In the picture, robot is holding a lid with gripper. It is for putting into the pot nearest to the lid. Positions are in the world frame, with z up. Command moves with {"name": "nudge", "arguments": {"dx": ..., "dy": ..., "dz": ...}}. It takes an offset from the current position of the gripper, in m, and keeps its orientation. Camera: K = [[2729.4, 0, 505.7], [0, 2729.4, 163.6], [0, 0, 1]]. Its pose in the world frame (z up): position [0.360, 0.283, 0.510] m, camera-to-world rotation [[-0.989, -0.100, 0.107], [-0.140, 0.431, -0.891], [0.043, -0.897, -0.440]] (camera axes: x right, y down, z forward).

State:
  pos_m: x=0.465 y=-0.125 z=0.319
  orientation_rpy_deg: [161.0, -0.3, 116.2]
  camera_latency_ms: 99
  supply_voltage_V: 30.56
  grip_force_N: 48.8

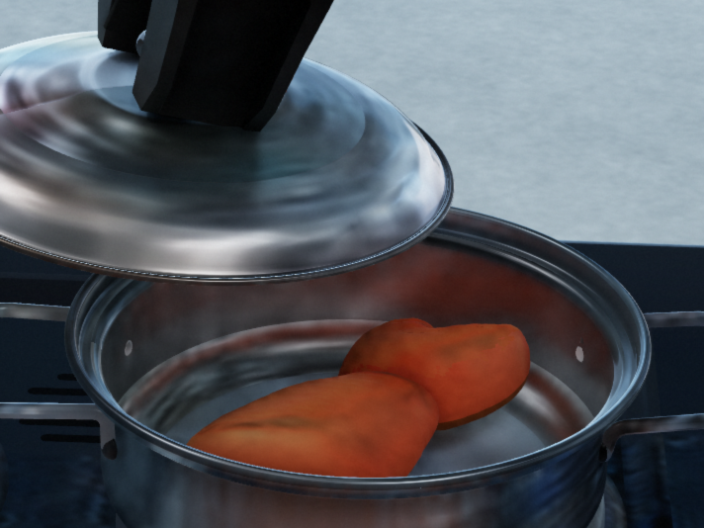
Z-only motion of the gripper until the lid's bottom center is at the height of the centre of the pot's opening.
{"name": "nudge", "arguments": {"dx": 0.000, "dy": 0.000, "dz": -0.027}}
